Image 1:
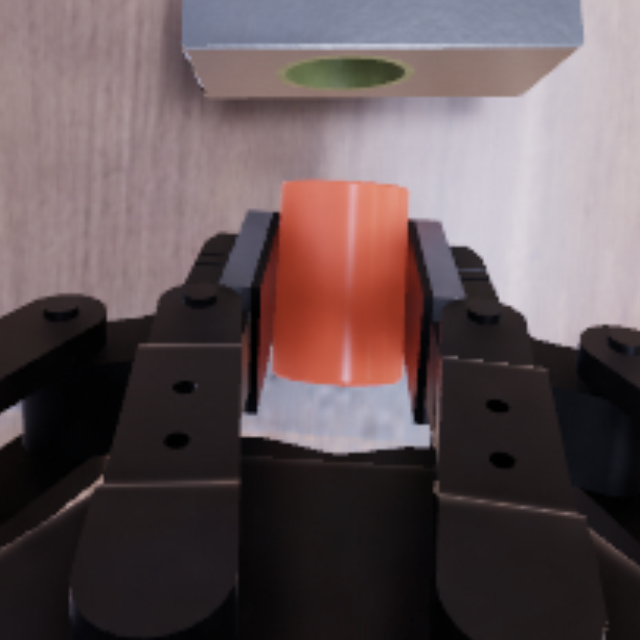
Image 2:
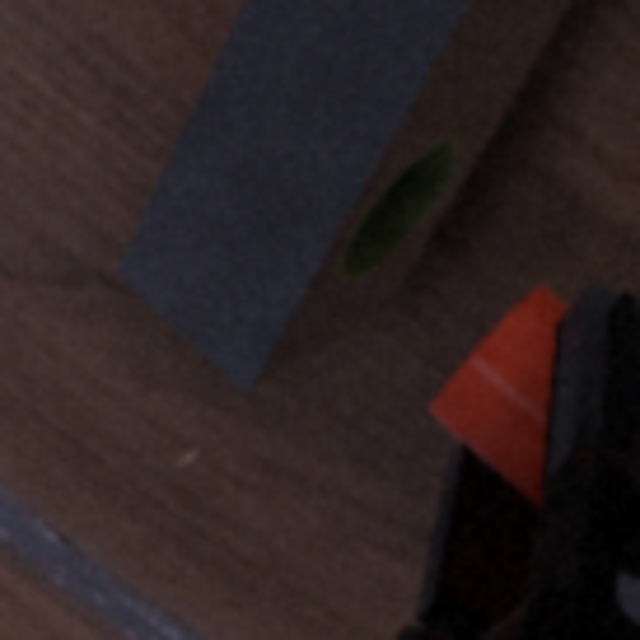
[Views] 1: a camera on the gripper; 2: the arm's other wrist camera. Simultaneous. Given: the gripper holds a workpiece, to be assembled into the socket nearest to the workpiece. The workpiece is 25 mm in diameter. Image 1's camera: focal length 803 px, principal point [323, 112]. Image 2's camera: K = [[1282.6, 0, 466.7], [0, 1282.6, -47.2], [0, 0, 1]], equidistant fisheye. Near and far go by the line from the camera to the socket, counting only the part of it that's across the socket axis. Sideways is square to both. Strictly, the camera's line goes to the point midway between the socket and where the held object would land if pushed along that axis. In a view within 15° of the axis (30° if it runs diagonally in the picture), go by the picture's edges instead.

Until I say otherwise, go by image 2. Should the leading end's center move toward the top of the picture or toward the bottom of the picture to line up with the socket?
Up
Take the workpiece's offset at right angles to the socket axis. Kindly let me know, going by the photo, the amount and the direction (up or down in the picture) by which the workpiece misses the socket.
Down, 8.1 mm
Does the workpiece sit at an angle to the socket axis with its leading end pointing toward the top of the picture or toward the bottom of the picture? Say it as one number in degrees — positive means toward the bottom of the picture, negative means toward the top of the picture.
-2
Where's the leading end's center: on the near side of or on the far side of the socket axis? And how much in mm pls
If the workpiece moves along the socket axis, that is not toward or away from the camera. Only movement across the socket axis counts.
Near side, 11.0 mm
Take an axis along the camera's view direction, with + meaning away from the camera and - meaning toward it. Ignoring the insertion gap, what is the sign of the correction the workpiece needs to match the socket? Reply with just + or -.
+
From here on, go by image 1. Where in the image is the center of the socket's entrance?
[345, 74]
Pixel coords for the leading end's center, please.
[345, 186]
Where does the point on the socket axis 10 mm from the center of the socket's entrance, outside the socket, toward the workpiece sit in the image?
[346, 118]
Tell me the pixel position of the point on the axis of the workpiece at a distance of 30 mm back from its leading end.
[338, 344]
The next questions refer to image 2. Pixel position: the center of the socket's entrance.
[401, 210]
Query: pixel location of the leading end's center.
[486, 348]
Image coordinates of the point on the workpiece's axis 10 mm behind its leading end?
[538, 393]
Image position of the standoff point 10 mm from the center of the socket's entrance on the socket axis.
[448, 249]
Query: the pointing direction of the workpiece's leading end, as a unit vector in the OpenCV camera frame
[-0.74, -0.60, 0.31]
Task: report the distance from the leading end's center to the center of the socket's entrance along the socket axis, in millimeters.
26.5 mm
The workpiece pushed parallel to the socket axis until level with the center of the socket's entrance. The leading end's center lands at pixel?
[351, 237]
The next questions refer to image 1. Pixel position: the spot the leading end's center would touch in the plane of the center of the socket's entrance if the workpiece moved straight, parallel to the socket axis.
[342, 57]
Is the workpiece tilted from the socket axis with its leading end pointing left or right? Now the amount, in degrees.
Right, 4 degrees
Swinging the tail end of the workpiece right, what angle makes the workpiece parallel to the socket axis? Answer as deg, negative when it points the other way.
+4
